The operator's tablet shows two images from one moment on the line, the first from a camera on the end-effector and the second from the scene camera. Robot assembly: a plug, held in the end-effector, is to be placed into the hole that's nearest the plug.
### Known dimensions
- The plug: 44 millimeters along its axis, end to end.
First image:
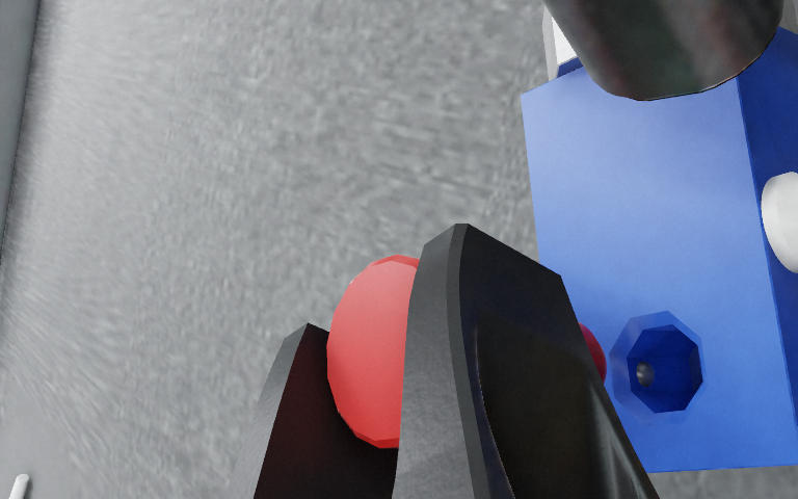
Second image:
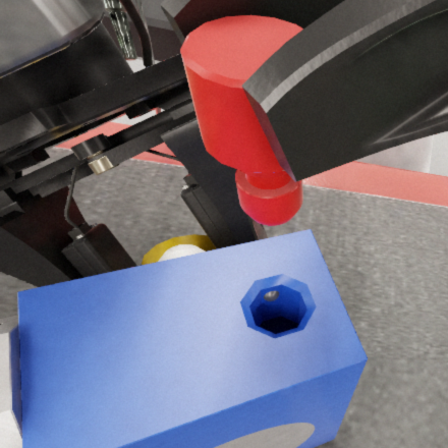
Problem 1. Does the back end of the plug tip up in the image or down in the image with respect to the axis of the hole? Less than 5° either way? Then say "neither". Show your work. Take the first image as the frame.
Leading end at (576, 368)
30 mm back along its center line: (453, 356)
If it were straight, that would be at (443, 368)
The difference has a component of 12.0 px up in the image
At about 6.87 px/mm, that's 12.0 / 6.87 = 1.7 mm
Its back end leans asin(1.7 / 30) = 3° that way, so its leading end points down in the image
=> neither
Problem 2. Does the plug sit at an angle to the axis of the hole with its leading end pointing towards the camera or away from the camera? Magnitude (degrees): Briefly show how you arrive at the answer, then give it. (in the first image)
If it were straight, the plug would be seen about 40° from end-on
It's seen about 36° from end-on
Its back end leans 40 - 36 = 4° towards the camera, so its leading end points away from the camera
=> away, 4°
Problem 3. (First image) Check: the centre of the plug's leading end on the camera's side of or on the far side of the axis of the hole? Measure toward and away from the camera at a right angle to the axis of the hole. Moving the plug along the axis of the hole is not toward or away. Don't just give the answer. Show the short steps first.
The first image: leading end at (576, 368), hole at (656, 368)
The second image: leading end at (272, 209), hole at (278, 304)
Let g be the gap along the axis, d the offset away from the first image's camera, and s the offset downward in the first image
s ≈ 0.0 mm
In the first image it looks 12.9 mm out along the axis: 0.58 g + 0.81 d = 12.9
In the second image it looks 25.3 mm out along the axis: 0.48 g - 0.86 d + 0.15 s = 25.3
Solving: g = 35.6 mm, d = -9.6 mm
=> camera's side
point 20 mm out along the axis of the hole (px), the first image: (591, 368)
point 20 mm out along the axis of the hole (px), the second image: (278, 270)
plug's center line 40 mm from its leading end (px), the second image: (257, 65)
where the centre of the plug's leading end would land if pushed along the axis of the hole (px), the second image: (273, 279)
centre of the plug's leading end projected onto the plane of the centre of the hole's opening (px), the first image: (698, 368)
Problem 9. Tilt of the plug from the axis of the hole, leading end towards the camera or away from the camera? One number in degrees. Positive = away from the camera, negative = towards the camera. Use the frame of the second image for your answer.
-3
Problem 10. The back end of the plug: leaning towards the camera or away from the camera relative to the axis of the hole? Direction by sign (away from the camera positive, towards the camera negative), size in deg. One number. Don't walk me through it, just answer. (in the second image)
3
